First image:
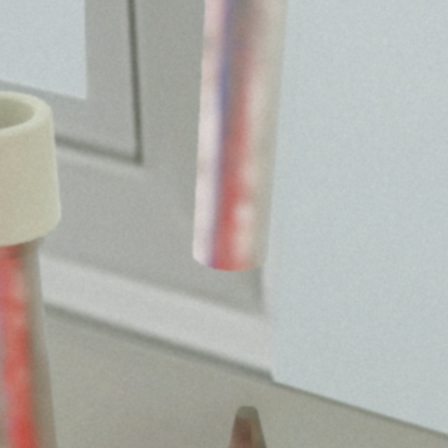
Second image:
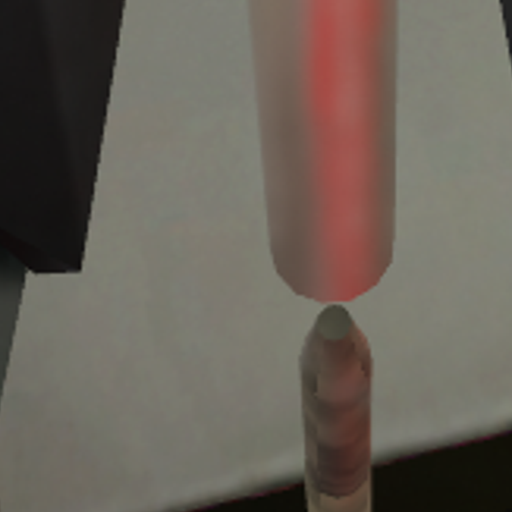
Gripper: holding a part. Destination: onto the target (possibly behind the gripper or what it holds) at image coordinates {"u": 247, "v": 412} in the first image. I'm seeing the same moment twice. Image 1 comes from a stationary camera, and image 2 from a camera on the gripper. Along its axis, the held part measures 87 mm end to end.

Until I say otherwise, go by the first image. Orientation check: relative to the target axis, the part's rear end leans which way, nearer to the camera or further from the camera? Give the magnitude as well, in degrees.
Further, 5°
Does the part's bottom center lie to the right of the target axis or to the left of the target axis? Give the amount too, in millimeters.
Left, 2.9 mm
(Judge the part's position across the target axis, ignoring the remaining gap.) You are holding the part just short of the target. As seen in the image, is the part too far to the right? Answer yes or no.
No
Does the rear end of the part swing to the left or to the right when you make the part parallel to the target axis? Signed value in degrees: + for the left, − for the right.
3
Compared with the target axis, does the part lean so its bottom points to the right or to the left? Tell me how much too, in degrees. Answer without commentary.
Left, 3°
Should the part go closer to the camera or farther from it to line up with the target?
Farther
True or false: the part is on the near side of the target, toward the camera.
True
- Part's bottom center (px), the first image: (230, 255)
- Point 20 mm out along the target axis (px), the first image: (247, 316)
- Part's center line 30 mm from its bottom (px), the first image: (242, 72)
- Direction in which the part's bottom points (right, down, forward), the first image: [-0.11, 0.90, 0.43]
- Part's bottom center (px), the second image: (332, 240)
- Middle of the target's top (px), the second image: (334, 322)
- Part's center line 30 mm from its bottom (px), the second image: (325, 51)
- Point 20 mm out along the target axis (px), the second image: (332, 250)
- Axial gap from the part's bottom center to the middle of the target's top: 33.8 mm
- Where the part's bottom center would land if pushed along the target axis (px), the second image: (335, 365)
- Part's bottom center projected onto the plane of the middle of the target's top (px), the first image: (230, 424)
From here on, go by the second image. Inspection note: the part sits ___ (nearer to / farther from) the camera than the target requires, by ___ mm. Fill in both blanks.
Nearer to, 4.7 mm
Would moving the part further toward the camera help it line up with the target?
No
